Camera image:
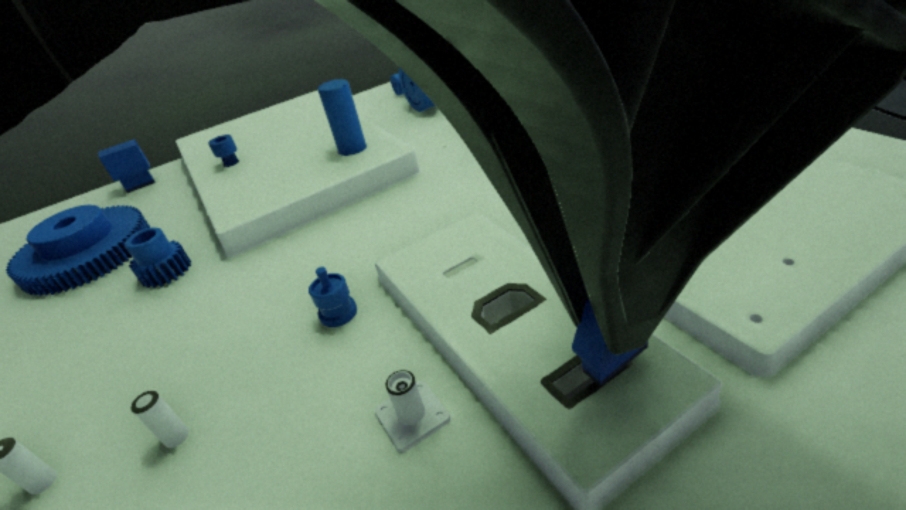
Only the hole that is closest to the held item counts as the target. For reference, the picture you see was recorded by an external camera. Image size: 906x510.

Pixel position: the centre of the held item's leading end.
(615,359)
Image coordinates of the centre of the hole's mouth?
(585,372)
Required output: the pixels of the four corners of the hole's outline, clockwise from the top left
(550,382), (601,347), (620,363), (569,399)
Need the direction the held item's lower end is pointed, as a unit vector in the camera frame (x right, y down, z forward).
[0.24, 0.72, 0.65]
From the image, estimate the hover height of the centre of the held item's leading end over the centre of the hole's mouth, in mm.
3.3
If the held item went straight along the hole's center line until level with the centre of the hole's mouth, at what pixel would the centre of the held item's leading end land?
(614,366)
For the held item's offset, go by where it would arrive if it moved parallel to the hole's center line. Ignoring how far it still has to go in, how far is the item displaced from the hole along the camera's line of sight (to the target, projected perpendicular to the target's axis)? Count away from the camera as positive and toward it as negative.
+3.0 mm
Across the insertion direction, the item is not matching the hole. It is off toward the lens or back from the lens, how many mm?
Back from the lens, 3.0 mm.
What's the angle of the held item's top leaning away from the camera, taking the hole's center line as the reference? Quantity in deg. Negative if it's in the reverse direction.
-5
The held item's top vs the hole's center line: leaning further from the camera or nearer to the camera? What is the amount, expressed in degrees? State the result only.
5 deg nearer
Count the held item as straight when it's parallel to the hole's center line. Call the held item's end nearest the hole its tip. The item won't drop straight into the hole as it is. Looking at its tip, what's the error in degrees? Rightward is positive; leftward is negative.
+4°
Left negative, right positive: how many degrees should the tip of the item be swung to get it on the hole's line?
-4°
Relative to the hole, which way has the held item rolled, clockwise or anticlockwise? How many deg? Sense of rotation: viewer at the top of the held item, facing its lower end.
1 deg anticlockwise
